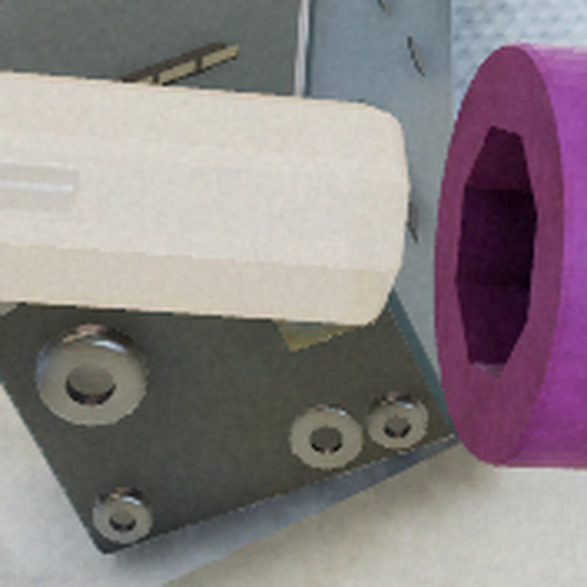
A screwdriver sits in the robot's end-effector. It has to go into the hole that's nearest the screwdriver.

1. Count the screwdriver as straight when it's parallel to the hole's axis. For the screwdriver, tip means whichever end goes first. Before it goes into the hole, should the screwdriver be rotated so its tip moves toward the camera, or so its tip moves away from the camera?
It should be rotated so its tip moves away from the camera.
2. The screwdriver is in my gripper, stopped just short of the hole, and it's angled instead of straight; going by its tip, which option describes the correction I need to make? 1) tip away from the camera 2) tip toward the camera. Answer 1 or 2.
1
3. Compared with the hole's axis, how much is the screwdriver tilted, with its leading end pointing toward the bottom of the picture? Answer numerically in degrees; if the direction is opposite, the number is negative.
1
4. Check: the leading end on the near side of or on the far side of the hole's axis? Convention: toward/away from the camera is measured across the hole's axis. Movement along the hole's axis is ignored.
Far side
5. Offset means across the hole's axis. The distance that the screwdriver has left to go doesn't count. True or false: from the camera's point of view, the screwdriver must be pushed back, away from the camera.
False
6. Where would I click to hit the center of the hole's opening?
(494, 250)
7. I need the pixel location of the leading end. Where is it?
(385, 214)
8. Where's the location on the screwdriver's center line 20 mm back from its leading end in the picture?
(104, 191)
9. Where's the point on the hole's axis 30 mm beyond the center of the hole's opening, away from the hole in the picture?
(71, 224)
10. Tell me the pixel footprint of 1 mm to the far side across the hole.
4.5
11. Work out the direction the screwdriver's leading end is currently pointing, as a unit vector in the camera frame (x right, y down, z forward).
[0.96, 0.12, 0.26]
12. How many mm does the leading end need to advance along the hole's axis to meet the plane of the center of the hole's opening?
7 mm
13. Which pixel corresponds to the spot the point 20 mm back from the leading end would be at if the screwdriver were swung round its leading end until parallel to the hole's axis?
(105, 196)
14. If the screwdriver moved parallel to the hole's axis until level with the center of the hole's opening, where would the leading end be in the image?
(485, 220)
